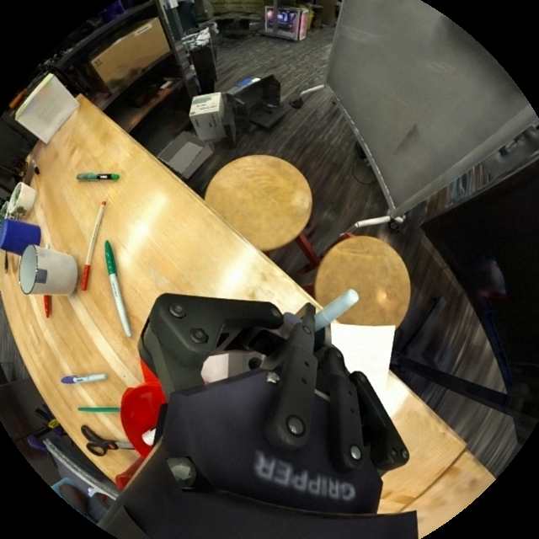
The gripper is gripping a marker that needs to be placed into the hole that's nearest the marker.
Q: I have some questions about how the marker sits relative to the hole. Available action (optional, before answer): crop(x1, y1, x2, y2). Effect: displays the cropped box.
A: crop(200, 320, 300, 420)
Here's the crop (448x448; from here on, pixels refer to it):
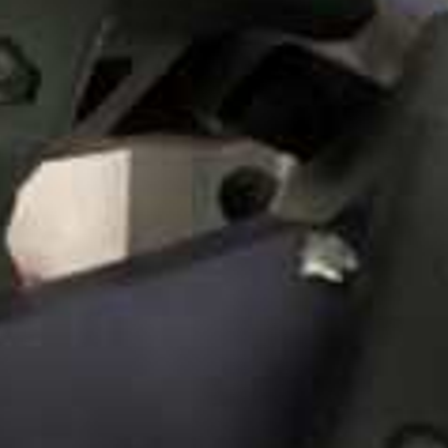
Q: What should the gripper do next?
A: Swing the marker's rear end 2.0° down in the image, pivoting on its leading end. Move the marker 2.1 mm away from the camera. Then guide it straight in.
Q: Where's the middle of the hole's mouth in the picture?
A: [251, 200]
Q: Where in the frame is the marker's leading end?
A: [281, 176]
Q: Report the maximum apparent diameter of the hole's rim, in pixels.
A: 72 px
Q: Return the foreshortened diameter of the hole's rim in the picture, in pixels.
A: 63 px
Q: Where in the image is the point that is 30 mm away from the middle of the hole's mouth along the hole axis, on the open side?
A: [321, 164]
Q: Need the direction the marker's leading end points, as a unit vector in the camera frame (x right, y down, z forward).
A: [-0.48, 0.61, 0.63]
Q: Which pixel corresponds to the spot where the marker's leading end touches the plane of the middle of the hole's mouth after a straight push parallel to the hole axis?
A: [240, 197]
